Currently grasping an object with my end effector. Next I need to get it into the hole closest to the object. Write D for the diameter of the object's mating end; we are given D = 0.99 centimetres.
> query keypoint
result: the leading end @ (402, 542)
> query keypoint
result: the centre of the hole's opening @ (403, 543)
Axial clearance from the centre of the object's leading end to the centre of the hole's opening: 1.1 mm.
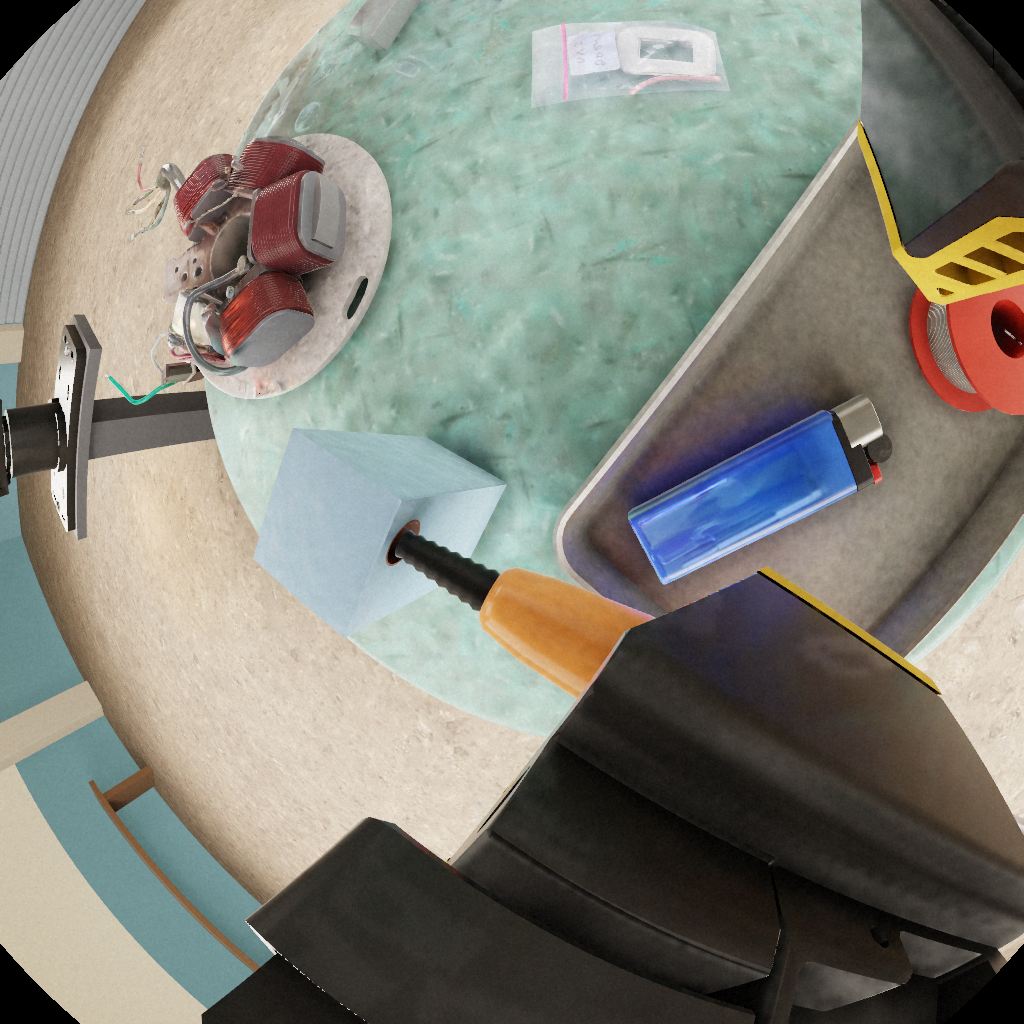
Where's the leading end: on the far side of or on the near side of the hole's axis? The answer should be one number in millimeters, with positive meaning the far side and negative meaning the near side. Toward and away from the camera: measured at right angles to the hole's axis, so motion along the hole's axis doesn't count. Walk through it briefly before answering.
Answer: Leading end at (402, 542), hole at (403, 543)
Gap along the axis ≈ 1.1 mm
Pushed straight in, it lands at (398, 540)
Its miss has a component of 5.7 px to the near side
Scale that way ≈ 1.67 px/mm
Offset = 5.7 / 1.67 = 3.4 mm
Answer: -3.4

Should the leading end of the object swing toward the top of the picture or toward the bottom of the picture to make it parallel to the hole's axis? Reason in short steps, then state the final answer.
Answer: Leading end at (402, 542)
30 mm back along its center line: (519, 609)
If it were straight, that would be at (515, 616)
The difference has a component of 8.4 px toward the top of the picture
At about 4.78 px/mm, that's 8.4 / 4.78 = 1.8 mm
Its back end leans asin(1.8 / 30) = 3° that way, so its leading end points toward the bottom of the picture
Answer: up
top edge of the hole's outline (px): (417, 522)
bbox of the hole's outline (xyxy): [387, 521, 418, 564]
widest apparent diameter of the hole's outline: 50 px
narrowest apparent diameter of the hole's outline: 19 px
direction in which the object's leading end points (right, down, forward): [-0.87, -0.45, 0.20]
